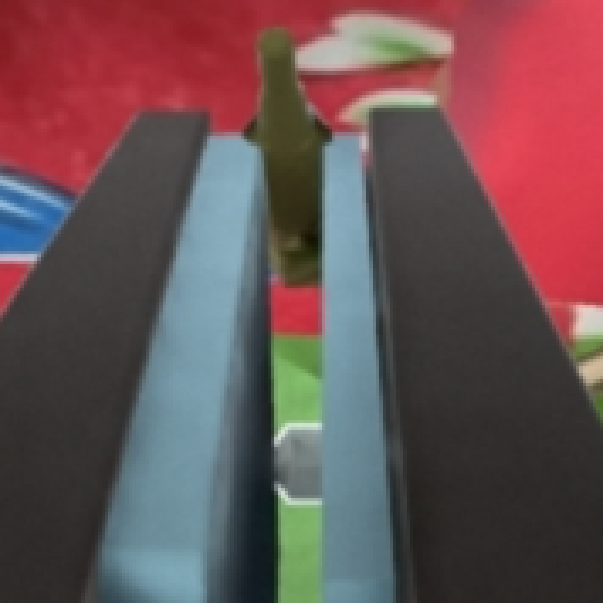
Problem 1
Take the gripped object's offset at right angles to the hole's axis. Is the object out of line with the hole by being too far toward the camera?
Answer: Yes
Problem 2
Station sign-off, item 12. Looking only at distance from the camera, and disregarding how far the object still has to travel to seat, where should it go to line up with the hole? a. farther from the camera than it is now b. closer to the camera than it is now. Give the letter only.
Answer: a
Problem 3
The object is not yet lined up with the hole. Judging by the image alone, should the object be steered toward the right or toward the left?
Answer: Toward the left
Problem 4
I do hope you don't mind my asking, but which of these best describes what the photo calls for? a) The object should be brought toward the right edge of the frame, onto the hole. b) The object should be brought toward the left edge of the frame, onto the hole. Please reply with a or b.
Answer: b
